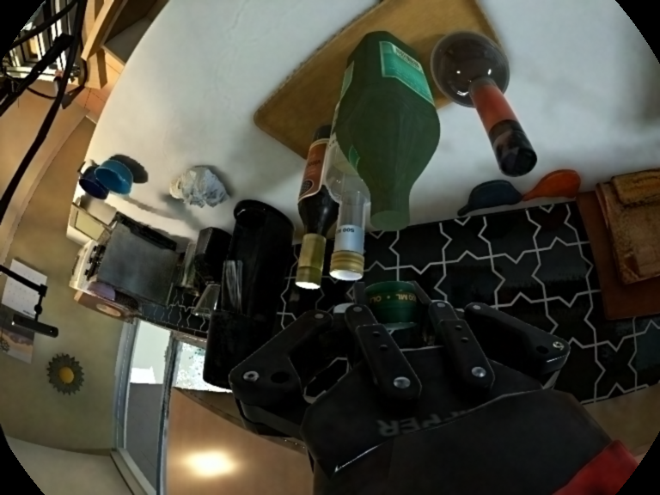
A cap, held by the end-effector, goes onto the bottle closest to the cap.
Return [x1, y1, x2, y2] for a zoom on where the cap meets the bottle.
[320, 140, 500, 320]
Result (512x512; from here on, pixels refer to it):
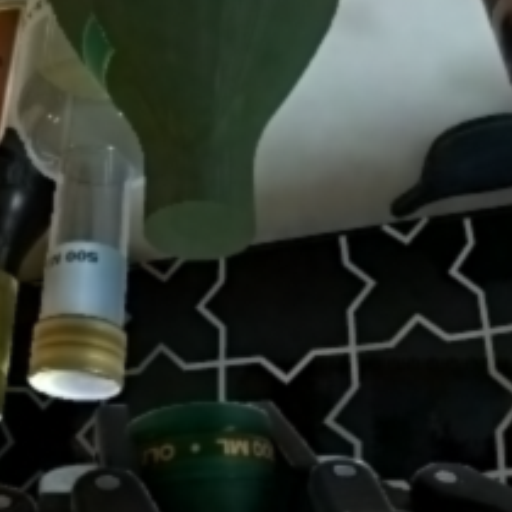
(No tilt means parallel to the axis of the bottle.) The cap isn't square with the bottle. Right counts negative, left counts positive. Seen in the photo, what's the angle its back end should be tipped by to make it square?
7°
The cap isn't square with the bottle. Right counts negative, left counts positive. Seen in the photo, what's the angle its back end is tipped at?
-7°
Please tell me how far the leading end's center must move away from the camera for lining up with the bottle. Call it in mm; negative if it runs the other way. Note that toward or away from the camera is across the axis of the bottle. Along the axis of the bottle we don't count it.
-9
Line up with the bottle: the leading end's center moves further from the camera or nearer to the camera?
Nearer
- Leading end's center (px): (197, 423)
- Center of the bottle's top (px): (199, 232)
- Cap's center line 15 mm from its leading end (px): (202, 493)
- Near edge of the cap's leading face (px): (198, 400)
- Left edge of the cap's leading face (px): (123, 428)
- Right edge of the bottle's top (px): (256, 233)
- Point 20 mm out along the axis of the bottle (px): (198, 315)
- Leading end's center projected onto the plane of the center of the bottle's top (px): (201, 253)
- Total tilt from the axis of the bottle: 7°
